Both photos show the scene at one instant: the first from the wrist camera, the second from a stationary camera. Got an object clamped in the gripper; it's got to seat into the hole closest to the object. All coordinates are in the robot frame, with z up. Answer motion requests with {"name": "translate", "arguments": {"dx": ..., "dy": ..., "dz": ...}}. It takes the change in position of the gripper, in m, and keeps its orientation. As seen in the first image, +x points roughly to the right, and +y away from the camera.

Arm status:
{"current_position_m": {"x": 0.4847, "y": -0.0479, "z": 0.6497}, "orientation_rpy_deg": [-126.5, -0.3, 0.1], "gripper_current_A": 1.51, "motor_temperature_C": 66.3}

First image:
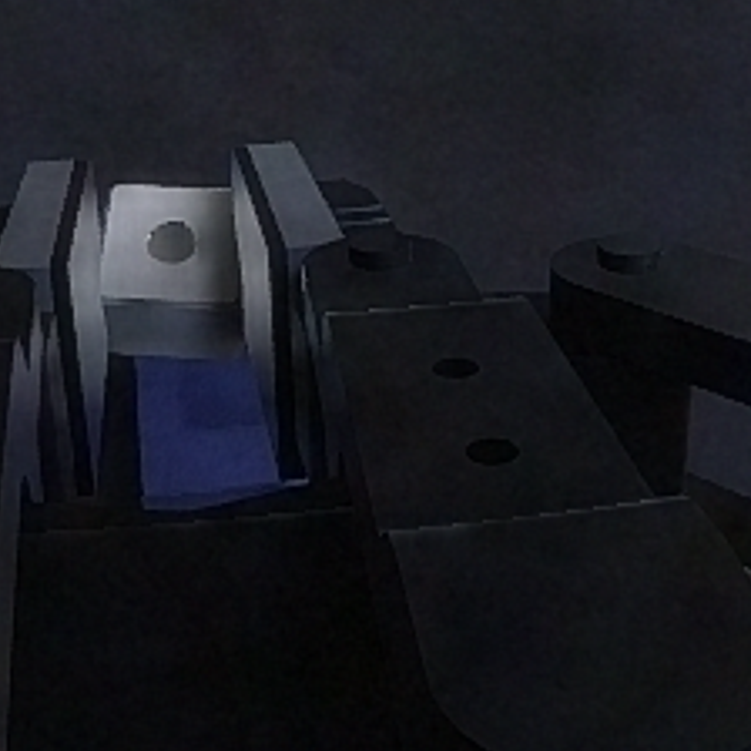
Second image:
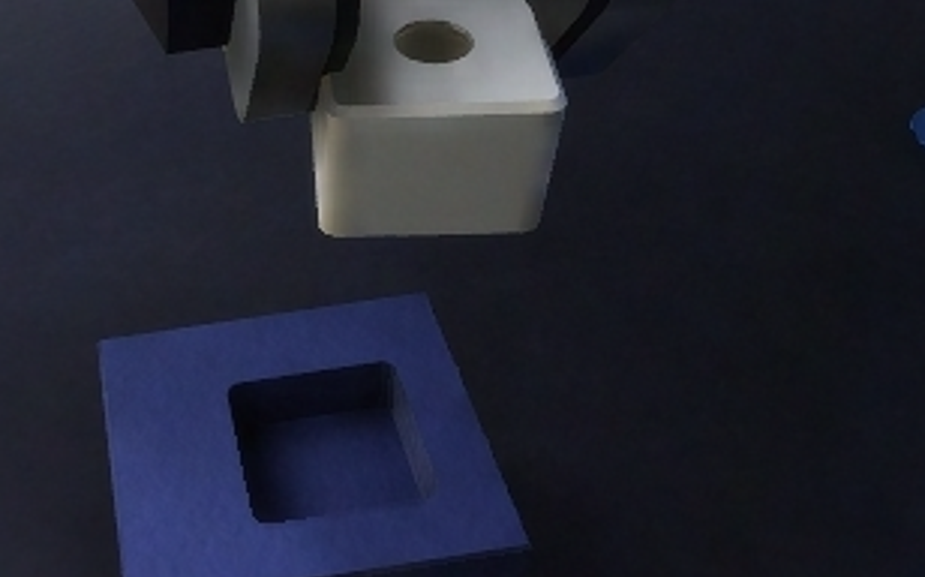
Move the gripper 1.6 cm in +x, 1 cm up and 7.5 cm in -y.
{"name": "translate", "arguments": {"dx": 0.0160, "dy": -0.0750, "dz": 0.0100}}
